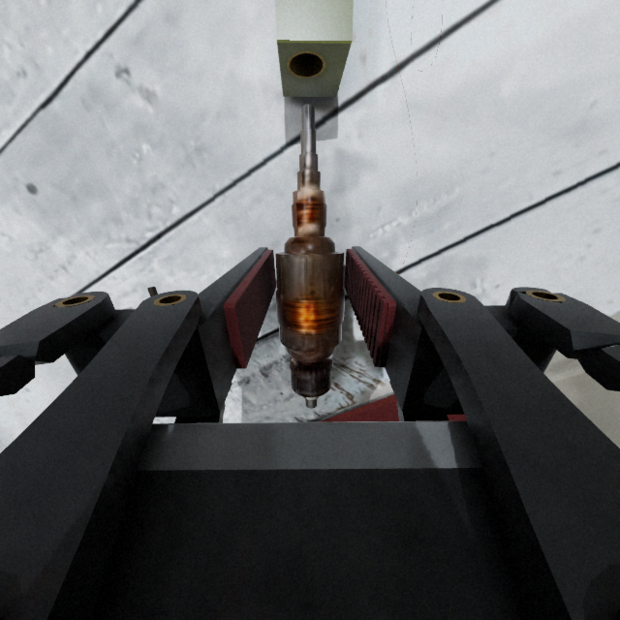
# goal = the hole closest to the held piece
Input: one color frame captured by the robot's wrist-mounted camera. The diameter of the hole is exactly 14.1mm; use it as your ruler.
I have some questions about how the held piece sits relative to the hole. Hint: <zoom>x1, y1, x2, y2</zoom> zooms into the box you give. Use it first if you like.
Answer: <zoom>210, 10, 430, 230</zoom>
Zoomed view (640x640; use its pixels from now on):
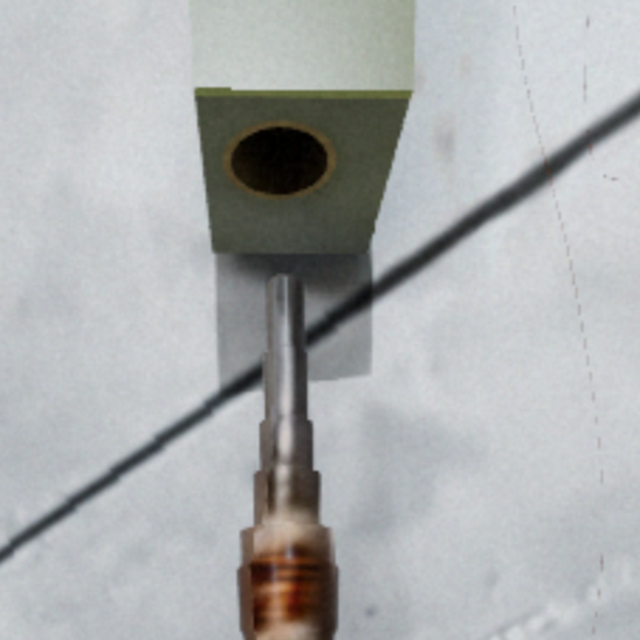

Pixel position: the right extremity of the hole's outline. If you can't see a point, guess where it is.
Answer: (328, 162)

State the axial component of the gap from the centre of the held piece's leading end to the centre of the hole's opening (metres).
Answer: 0.017

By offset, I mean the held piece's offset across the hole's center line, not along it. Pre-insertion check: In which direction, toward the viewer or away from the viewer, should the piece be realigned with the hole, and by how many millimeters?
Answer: Away from the viewer, 7 mm

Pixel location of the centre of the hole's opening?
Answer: (279, 163)

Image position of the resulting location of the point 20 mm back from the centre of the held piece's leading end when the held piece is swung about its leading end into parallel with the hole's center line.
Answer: (287, 442)

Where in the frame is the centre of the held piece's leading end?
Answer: (285, 282)

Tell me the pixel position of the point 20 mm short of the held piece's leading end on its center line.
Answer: (286, 441)

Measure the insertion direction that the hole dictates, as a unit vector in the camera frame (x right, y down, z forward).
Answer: [-0.02, -0.95, -0.31]

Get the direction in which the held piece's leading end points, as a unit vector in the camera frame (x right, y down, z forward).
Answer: [-0.01, -0.96, -0.30]

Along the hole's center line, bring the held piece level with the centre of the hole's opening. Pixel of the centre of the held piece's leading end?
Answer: (282, 128)

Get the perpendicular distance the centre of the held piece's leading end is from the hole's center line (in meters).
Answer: 0.007
